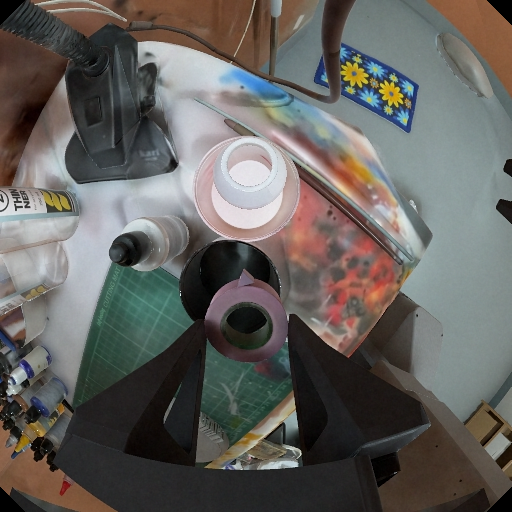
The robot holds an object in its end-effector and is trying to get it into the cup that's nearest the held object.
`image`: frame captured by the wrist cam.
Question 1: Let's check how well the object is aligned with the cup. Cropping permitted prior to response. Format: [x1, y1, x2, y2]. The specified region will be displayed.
[90, 190, 330, 430]
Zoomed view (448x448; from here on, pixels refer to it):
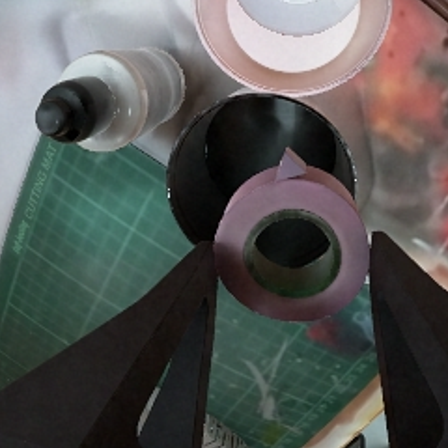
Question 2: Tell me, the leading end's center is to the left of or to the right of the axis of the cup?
right
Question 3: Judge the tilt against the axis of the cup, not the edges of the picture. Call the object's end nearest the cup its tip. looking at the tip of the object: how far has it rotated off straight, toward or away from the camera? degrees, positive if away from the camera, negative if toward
+5.8°
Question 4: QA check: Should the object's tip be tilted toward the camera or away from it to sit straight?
The tip should be tilted 5.8° toward the camera.
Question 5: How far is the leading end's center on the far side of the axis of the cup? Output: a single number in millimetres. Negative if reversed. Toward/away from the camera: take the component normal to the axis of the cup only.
+6.0
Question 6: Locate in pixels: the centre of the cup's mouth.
[260, 190]
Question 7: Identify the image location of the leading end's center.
[292, 232]
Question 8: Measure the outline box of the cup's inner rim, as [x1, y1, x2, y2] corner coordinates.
[169, 96, 354, 272]
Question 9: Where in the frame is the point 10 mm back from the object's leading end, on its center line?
[291, 243]
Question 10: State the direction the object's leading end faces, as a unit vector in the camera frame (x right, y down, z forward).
[-0.03, -0.09, 1.00]
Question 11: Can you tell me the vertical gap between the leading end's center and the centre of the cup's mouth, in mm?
16.8
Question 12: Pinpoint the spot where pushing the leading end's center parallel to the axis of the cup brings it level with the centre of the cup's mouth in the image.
[292, 211]
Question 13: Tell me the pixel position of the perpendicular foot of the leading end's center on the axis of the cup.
[255, 209]
